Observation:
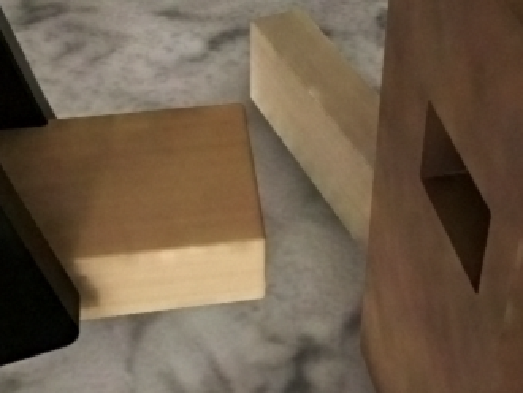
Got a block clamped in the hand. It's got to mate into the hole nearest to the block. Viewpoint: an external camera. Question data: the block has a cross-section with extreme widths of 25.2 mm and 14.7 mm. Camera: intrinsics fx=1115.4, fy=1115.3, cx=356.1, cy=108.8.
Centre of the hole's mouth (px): (452, 193)
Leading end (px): (254, 198)
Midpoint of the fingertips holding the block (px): (12, 261)
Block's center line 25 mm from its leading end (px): (78, 216)
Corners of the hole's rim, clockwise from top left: (428, 97), (491, 213), (477, 296), (419, 177)
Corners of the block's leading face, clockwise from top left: (244, 100), (267, 239), (265, 299), (244, 163)
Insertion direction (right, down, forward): [0.96, -0.12, 0.25]
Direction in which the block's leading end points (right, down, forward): [0.98, -0.09, 0.18]
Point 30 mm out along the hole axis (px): (249, 223)

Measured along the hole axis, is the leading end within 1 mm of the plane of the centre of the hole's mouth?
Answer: No
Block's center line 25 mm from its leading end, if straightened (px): (78, 223)
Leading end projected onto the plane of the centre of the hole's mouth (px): (436, 172)

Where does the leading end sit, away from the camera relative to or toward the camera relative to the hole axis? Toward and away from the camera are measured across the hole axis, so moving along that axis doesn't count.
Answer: Away

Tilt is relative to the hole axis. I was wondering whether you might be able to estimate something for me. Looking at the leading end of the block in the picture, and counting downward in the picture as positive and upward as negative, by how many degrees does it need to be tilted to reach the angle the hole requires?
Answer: -2°

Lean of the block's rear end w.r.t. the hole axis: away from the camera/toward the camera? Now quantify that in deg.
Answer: Away, 4°

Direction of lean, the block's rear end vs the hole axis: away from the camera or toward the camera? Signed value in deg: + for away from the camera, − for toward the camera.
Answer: 4

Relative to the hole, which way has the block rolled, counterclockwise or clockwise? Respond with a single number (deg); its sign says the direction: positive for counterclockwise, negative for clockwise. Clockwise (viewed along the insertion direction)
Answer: -11
